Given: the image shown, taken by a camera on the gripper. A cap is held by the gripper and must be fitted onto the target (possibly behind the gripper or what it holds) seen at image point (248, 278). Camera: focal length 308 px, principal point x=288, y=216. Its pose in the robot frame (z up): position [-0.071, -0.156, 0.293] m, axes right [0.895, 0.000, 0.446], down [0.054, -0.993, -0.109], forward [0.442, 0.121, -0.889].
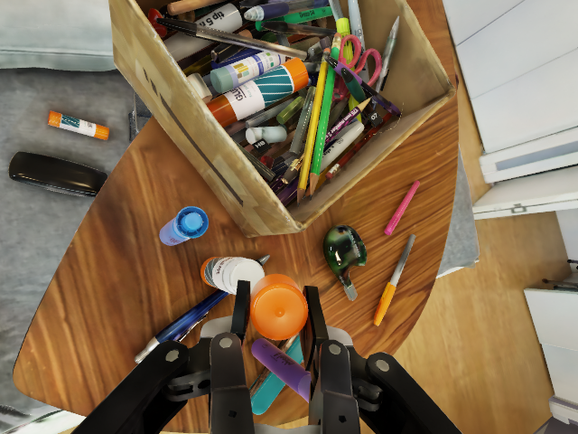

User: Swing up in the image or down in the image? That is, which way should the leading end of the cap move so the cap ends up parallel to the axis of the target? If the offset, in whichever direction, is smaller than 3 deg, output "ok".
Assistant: down
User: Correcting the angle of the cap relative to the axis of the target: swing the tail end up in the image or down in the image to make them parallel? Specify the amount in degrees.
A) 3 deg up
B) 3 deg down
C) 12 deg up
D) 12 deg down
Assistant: C
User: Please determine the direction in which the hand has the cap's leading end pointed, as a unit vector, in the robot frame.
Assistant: [0.32, 0.12, -0.94]
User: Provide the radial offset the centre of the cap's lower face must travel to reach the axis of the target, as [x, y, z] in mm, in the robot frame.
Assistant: [-3.0, 8.7, 0.0]
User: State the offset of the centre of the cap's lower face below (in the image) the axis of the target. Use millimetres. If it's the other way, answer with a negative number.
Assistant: 7.5
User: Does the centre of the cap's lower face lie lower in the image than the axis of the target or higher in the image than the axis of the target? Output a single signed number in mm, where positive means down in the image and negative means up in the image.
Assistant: 7.5
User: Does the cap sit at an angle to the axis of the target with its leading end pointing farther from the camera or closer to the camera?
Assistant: farther
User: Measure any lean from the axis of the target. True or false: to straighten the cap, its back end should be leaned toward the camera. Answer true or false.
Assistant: false
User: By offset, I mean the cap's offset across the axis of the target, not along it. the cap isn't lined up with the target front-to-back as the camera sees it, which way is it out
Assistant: back, away from the camera
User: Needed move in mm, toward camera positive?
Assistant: 5.2 mm
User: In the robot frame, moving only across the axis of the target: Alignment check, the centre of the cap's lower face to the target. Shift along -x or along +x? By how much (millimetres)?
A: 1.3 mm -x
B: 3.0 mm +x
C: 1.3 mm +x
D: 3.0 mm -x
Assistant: D
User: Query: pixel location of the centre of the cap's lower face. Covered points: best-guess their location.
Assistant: x=276, y=298
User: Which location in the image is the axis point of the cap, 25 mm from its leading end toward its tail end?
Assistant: x=281, y=312
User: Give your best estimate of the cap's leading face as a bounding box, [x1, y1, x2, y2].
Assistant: [250, 273, 300, 323]
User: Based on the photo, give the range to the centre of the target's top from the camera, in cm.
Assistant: 20.7 cm
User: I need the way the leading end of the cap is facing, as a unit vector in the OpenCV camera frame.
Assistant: [-0.14, 0.00, 0.99]
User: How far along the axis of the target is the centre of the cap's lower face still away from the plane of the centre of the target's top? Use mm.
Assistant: 37.4 mm
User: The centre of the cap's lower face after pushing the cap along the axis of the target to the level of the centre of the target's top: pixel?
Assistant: x=252, y=291
